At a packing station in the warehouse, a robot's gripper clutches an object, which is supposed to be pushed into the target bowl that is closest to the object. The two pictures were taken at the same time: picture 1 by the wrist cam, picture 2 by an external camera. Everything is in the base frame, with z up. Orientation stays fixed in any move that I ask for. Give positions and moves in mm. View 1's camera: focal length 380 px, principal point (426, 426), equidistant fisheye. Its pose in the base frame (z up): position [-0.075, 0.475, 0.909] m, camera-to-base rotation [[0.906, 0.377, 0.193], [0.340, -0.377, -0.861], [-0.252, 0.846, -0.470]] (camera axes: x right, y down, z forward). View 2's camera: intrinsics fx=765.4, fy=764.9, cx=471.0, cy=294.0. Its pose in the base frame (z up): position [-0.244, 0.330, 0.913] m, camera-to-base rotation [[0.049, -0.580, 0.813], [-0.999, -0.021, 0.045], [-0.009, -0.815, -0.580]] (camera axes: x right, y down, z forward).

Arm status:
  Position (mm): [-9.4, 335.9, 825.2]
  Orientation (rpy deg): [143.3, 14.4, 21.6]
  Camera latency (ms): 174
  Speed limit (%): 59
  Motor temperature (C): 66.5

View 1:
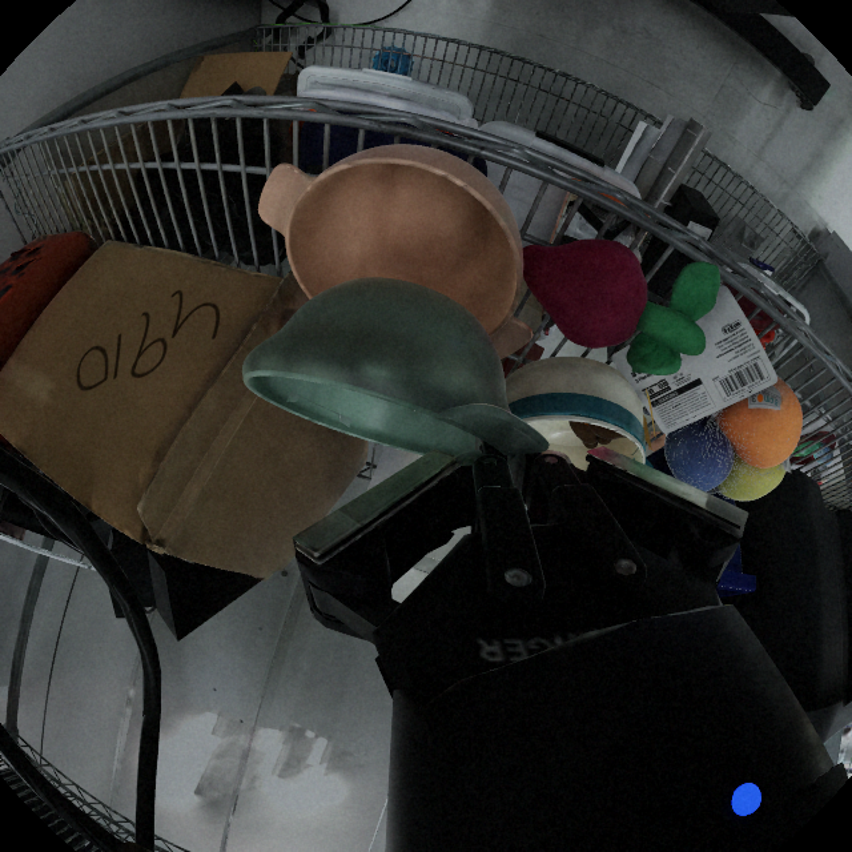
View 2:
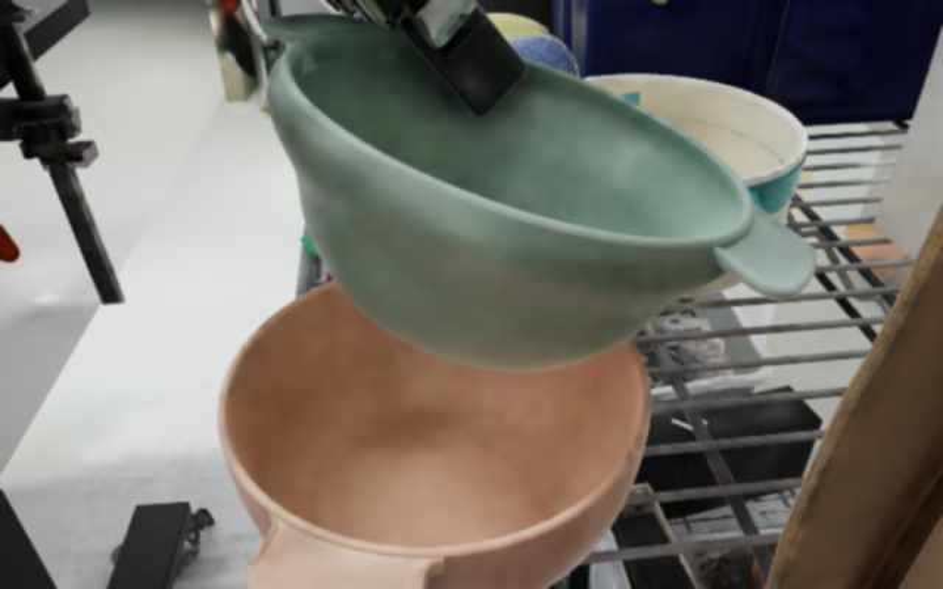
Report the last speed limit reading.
59%
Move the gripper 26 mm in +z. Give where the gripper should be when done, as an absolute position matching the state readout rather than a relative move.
[-9.4, 335.9, 851.2]
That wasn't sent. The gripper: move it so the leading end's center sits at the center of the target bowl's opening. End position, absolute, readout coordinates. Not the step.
[-24.6, 343.9, 805.1]
